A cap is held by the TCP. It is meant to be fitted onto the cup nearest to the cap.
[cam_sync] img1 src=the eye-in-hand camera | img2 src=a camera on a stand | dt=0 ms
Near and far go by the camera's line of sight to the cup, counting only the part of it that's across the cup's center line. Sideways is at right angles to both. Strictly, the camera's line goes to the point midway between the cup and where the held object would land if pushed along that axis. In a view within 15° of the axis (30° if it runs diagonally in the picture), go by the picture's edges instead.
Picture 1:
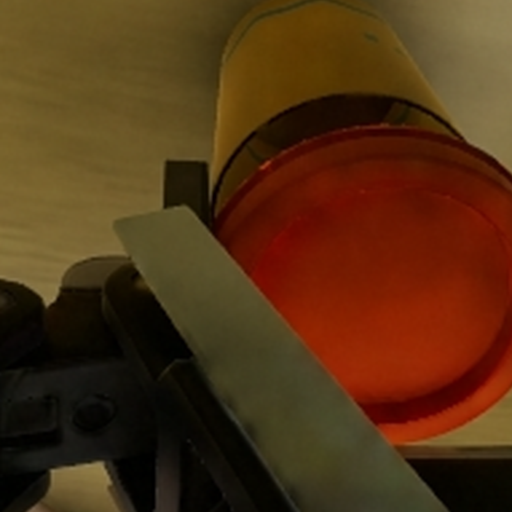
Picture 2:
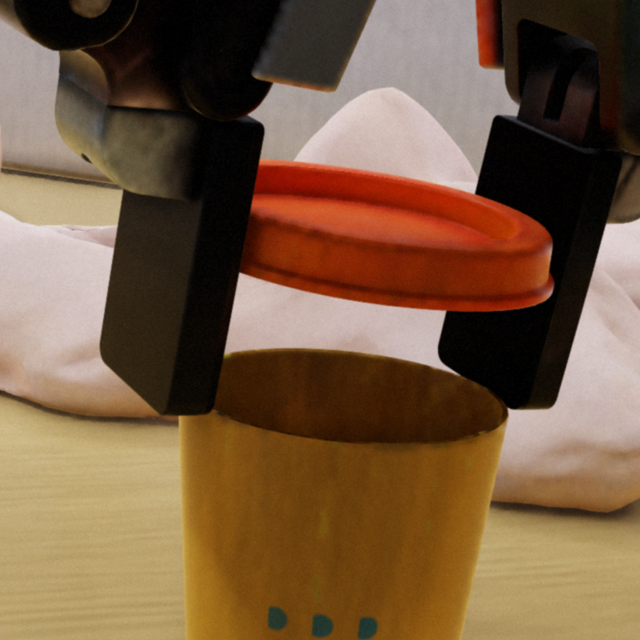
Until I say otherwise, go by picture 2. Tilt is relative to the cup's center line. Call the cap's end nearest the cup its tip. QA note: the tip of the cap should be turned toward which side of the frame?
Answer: Right
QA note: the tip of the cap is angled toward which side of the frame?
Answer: Left
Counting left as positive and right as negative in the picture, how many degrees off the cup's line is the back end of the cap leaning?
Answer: -3°
